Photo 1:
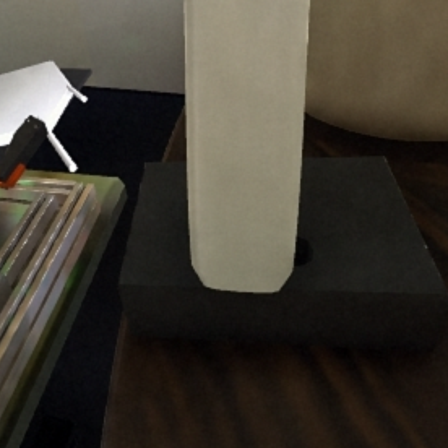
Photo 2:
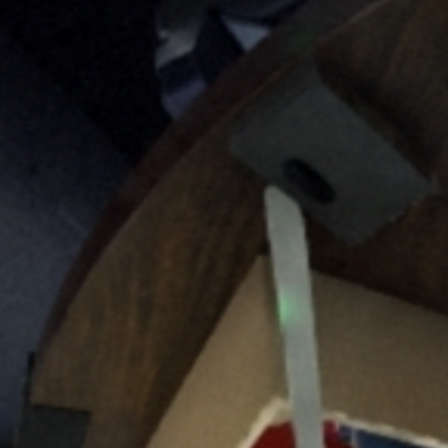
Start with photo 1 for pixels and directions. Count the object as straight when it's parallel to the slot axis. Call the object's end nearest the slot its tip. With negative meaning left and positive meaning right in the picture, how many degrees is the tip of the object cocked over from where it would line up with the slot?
-3°

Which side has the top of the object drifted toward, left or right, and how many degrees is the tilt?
Right, 3°

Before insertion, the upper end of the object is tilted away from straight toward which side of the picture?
Right

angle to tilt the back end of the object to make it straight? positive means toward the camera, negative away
-3°

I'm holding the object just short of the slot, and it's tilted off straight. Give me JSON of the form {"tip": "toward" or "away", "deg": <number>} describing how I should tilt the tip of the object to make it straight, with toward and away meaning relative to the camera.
{"tip": "toward", "deg": 3}

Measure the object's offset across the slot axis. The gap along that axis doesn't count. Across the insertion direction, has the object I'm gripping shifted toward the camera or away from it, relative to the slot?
It has shifted toward the camera.

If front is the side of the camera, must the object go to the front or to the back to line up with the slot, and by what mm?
To the back, 8 mm.

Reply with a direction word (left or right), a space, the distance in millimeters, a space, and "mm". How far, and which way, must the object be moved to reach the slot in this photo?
right 2 mm

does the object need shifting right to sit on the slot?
yes
